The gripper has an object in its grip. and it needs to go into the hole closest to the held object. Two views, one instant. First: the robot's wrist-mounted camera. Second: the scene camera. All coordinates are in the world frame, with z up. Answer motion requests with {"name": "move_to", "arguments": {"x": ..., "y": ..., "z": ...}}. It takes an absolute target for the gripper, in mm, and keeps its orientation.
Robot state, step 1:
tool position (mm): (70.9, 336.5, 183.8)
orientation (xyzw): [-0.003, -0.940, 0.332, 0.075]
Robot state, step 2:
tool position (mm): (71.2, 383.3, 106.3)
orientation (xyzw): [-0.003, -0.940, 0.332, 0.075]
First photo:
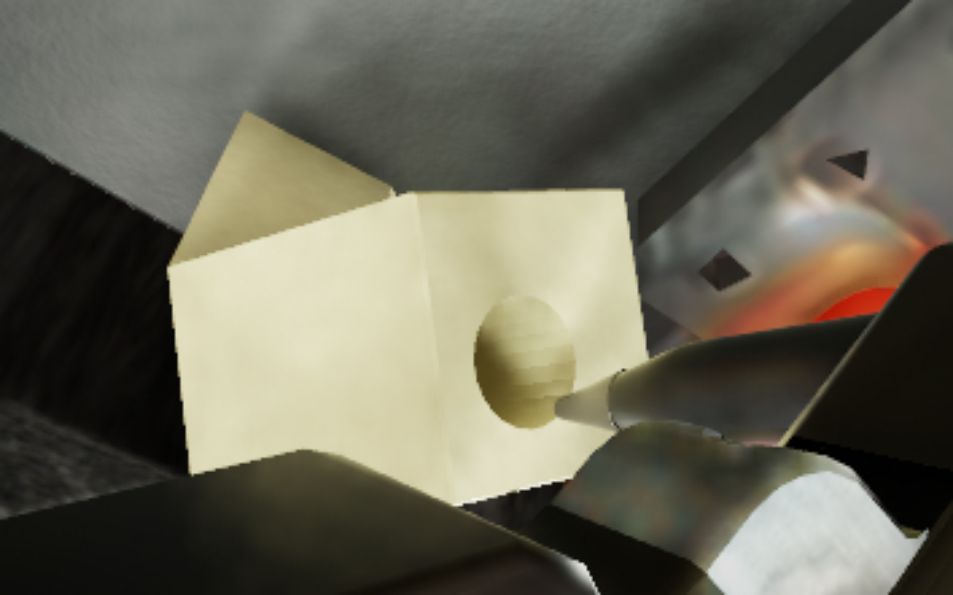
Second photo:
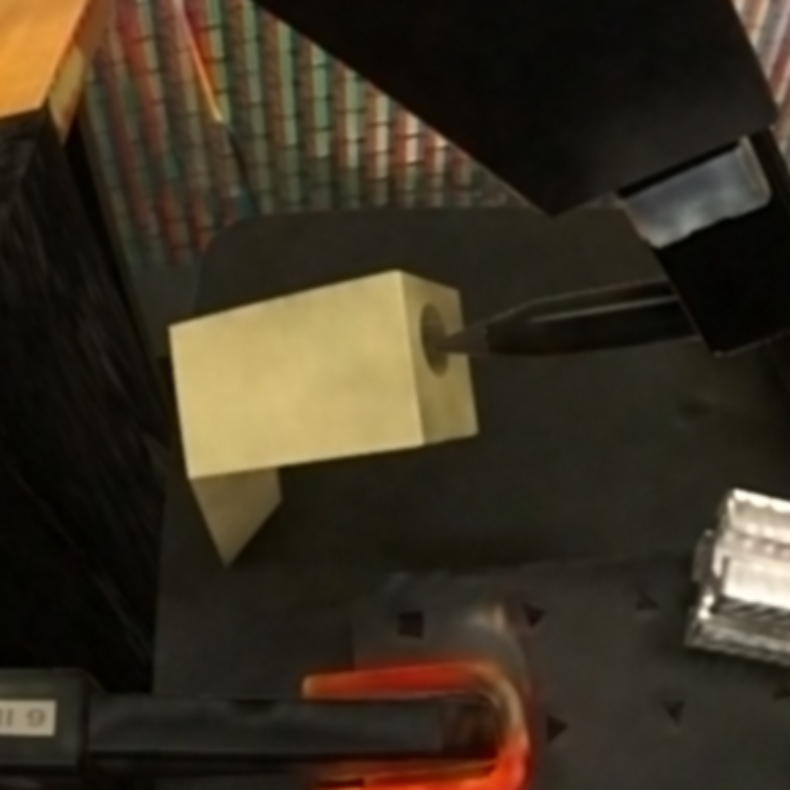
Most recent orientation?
[-0.003, -0.940, 0.332, 0.075]
